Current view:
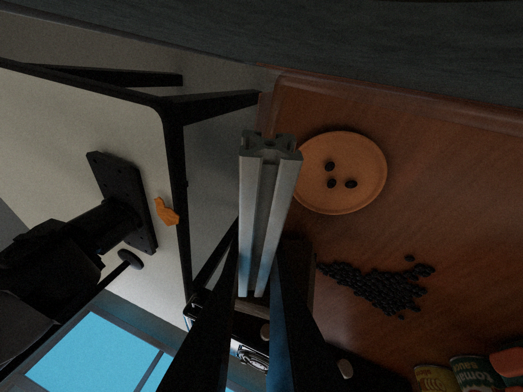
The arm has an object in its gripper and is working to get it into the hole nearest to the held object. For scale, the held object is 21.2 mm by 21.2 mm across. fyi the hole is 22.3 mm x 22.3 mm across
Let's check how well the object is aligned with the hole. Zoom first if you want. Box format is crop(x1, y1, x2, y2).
crop(170, 230, 290, 350)
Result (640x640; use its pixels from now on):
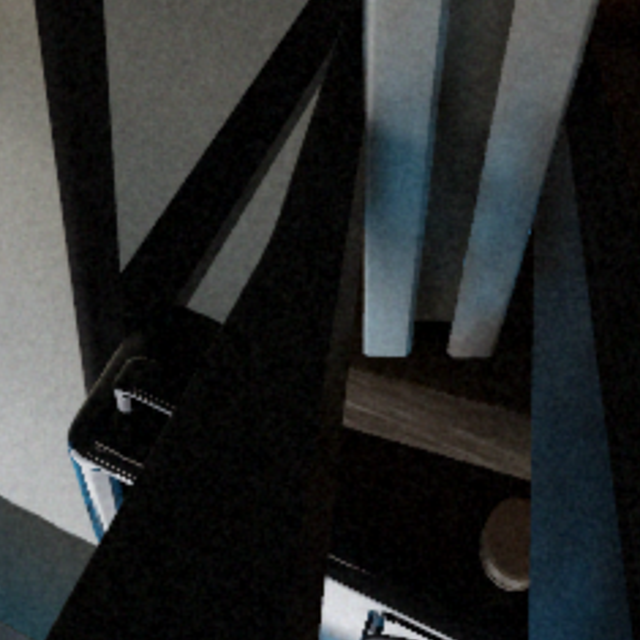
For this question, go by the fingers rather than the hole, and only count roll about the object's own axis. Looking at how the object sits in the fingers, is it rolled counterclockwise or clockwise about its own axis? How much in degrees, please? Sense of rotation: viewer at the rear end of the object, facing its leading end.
0°
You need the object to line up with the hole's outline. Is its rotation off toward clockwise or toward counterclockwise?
It's off toward counterclockwise.
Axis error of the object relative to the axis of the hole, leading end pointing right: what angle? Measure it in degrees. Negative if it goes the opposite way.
-21
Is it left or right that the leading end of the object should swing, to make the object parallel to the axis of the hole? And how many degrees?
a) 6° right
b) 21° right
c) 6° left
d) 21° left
b
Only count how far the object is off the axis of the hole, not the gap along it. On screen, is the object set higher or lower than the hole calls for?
lower
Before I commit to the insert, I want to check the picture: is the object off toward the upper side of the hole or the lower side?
It's off toward the lower side in the picture.
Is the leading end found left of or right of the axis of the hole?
Left
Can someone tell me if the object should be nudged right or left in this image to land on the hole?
It should be nudged right.
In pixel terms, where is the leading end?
(430, 286)
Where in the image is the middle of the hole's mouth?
(453, 273)
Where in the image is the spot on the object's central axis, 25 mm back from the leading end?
(439, 221)
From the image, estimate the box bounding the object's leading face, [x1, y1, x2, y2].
[361, 220, 495, 357]
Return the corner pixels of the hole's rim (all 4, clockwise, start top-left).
(417, 201), (529, 221), (495, 357), (374, 328)
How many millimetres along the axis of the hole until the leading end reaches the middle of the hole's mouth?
6.0 mm
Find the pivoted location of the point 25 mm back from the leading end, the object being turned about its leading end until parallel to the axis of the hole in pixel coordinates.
(379, 217)
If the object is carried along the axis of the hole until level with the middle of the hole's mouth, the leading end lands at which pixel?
(441, 300)
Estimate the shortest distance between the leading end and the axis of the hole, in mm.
4.6
